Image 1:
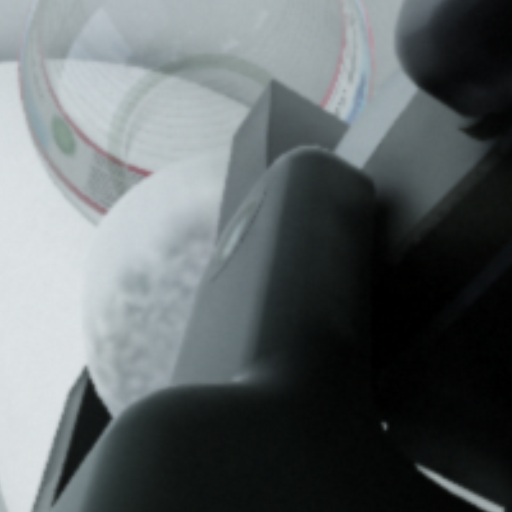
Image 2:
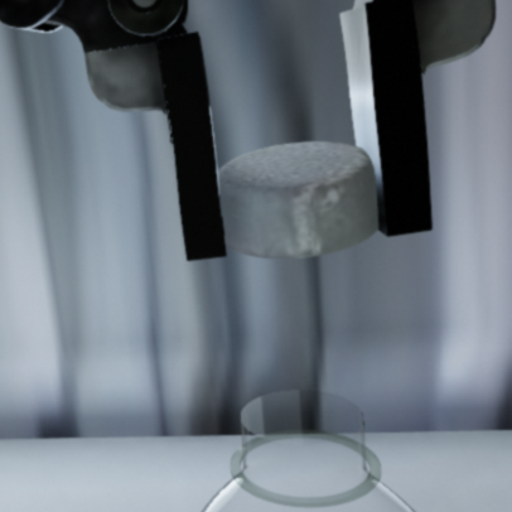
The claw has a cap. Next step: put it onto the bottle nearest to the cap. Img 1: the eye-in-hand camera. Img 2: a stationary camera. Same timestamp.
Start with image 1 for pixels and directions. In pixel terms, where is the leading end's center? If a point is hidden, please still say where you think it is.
[228, 284]
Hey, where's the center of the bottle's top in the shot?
[211, 177]
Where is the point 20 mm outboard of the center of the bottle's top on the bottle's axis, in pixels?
[219, 237]
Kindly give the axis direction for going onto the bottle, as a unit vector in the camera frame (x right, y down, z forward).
[-0.09, -0.38, 0.92]
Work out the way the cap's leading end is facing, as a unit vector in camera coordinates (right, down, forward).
[-0.17, -0.47, 0.87]
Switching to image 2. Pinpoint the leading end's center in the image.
[298, 226]
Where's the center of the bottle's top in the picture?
[300, 415]
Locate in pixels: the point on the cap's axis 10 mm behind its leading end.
[292, 174]
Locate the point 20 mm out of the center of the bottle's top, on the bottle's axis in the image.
[294, 317]
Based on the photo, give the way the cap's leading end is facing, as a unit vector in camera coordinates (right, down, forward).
[0.21, 0.91, 0.36]
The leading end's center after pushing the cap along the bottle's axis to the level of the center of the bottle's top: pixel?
[309, 412]
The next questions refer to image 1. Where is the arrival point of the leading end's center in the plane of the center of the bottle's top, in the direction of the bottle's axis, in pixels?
[211, 163]
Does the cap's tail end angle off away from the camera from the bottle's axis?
yes
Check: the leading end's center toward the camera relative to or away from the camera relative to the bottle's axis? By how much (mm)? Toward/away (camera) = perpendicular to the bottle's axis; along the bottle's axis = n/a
toward, 2 mm
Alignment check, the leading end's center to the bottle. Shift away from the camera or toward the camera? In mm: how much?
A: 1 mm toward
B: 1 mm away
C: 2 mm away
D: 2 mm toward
C
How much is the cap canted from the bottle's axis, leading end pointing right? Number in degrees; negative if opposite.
-4
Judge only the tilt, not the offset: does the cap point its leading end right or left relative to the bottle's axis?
left
